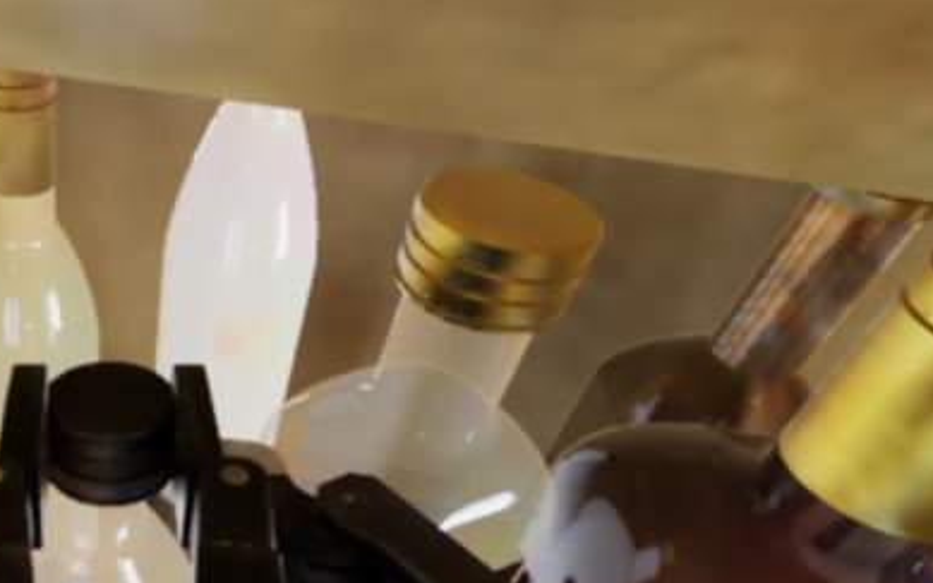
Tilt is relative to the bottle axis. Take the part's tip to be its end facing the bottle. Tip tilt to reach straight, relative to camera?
7° away from the camera.

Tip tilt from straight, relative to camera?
7° toward the camera.

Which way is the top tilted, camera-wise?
Away from the camera.

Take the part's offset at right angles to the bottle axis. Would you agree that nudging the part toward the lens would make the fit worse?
Yes

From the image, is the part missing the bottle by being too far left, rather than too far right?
No

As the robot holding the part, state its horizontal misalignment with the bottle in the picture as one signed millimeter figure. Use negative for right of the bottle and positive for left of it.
-3.5 mm
